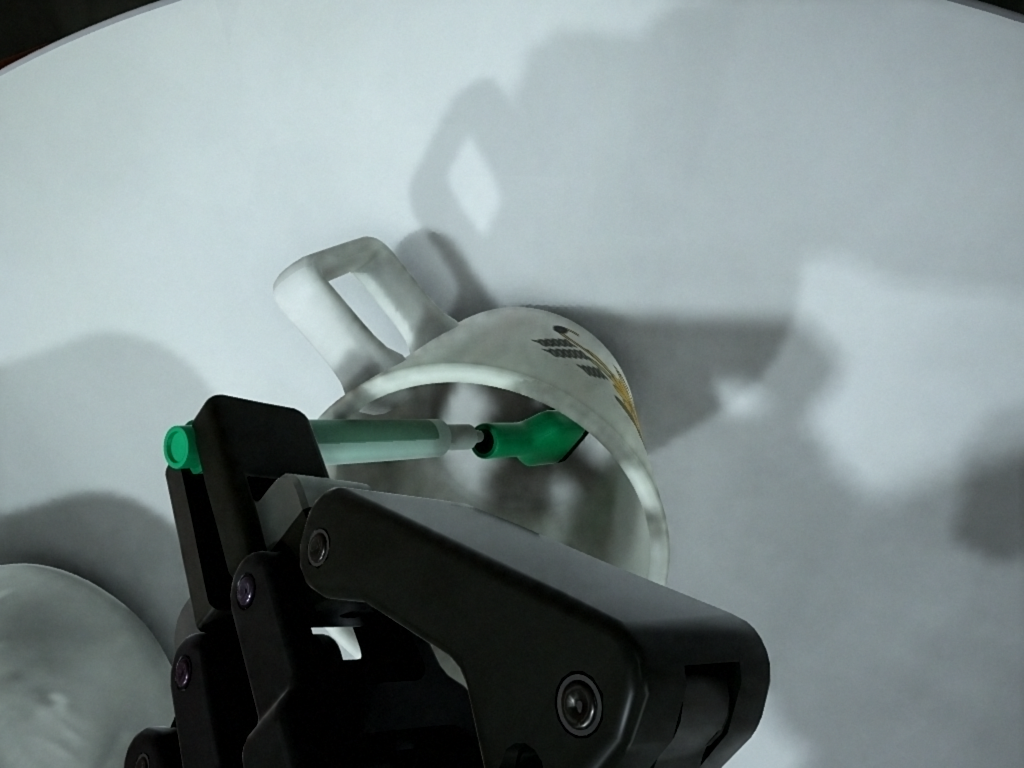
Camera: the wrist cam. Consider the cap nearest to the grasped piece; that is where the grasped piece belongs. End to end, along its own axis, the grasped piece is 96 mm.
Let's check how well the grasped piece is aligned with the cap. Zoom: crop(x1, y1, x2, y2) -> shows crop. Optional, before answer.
crop(410, 390, 510, 490)
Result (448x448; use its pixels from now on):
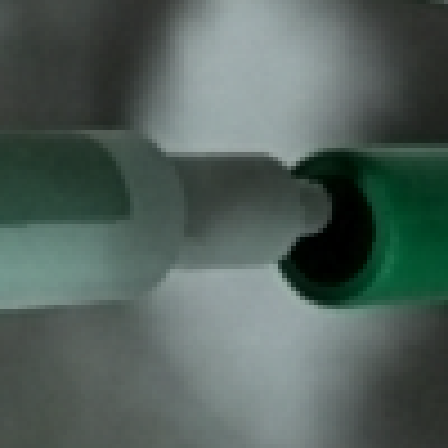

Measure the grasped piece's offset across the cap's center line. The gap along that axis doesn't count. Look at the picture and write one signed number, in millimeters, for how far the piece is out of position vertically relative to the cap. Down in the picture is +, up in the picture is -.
-1.4 mm

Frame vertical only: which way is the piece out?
Toward the top

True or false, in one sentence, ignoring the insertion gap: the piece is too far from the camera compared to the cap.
False, it is not too far from the camera.

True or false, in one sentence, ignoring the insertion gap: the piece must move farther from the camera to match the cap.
True, it must move farther from the camera.
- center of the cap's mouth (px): x=329, y=229
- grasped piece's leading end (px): x=339, y=206
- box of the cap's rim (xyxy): [284, 172, 374, 285]
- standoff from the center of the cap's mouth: 0.08 cm
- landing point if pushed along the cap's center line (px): x=346, y=206
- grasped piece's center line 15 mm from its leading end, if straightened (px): x=188, y=214
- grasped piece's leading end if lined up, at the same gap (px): x=321, y=229
